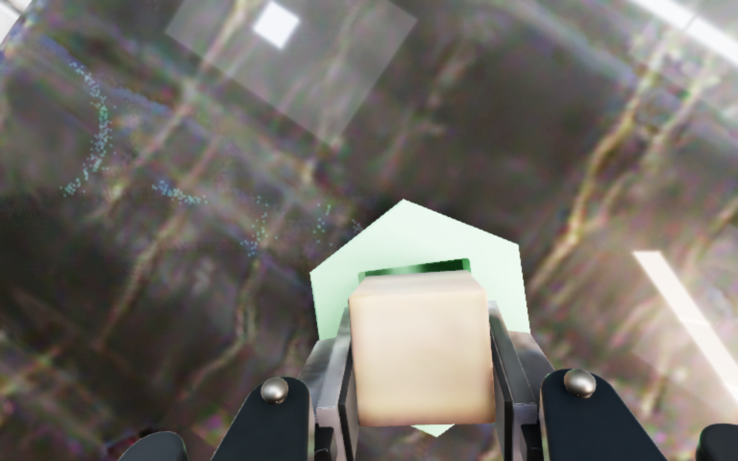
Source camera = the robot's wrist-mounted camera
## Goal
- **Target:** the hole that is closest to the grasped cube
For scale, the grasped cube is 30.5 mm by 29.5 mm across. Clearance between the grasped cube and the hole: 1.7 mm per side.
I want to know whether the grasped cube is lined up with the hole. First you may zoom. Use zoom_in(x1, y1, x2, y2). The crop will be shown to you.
zoom_in(310, 190, 550, 430)
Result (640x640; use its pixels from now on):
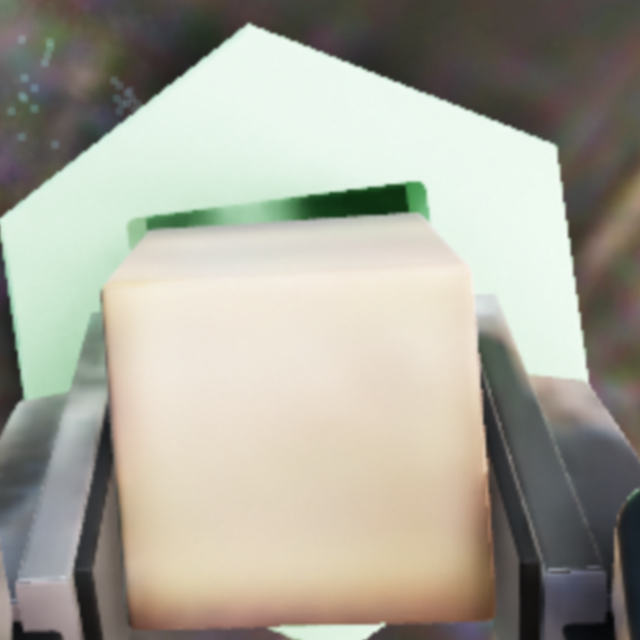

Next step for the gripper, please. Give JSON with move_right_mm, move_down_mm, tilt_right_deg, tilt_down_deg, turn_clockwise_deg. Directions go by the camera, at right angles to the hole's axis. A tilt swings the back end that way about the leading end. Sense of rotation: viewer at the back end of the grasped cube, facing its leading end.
{"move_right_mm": 0.2, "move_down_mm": -0.4, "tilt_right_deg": 1, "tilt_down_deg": 0, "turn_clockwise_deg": -4}

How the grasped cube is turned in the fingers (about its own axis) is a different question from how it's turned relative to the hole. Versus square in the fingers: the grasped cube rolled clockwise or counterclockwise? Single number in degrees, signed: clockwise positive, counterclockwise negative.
0

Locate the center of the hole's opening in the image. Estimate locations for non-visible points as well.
[293, 343]

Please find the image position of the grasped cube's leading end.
[292, 352]

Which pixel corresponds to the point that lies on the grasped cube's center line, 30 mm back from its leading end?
[295, 437]

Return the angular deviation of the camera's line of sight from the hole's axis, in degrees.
13°

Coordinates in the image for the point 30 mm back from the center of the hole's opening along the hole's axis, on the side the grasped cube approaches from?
[303, 421]

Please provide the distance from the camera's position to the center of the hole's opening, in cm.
13.5 cm

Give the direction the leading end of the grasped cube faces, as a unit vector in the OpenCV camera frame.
[0.11, -0.03, 0.99]

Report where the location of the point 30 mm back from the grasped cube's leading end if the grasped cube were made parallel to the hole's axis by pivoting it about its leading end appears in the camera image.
[302, 435]
